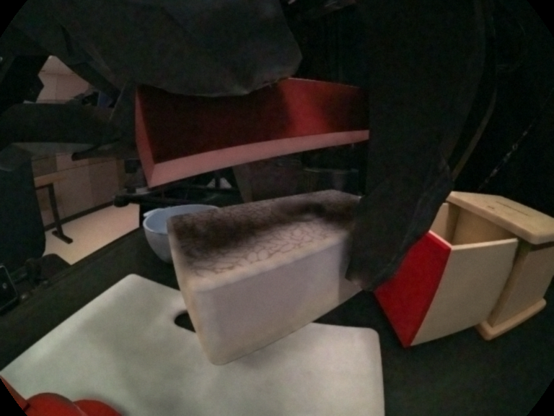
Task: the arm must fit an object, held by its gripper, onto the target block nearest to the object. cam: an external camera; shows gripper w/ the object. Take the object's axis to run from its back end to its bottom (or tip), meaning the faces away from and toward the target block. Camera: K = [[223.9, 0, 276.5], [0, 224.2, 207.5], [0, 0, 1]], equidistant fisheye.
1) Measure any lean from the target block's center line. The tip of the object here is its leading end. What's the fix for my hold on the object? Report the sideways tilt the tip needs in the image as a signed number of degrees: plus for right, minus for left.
-17°

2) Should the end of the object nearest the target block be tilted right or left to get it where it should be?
left

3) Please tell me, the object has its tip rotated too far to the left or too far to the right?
Too far to the right.

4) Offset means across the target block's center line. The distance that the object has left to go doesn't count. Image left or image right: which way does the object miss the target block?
Image right

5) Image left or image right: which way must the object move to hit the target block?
Image left

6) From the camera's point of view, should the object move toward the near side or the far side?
Toward the far side.

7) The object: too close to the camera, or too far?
Too close

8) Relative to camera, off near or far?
Near

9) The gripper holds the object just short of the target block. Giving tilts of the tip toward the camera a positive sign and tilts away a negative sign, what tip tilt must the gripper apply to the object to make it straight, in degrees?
-6°

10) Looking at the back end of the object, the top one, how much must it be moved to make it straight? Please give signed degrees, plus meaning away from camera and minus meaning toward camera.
-6°

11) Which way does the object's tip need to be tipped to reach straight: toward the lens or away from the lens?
Away from the lens, by 6°.
